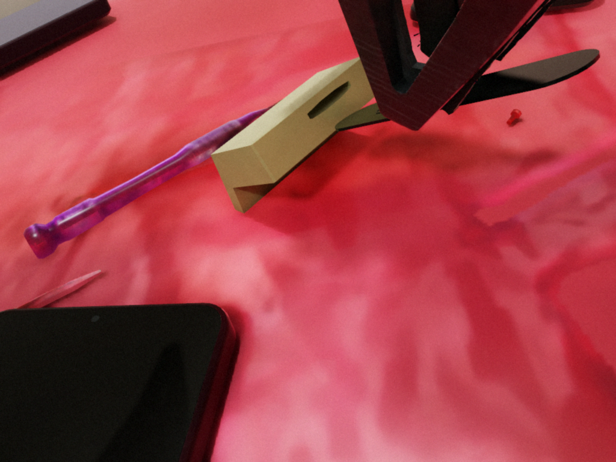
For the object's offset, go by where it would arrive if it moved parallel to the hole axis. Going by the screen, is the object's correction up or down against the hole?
The correction is up on the screen.
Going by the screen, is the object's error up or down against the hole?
The error is down on the screen.
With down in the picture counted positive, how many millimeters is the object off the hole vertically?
7 mm
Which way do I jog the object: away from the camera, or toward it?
toward
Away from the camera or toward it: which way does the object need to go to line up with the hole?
toward
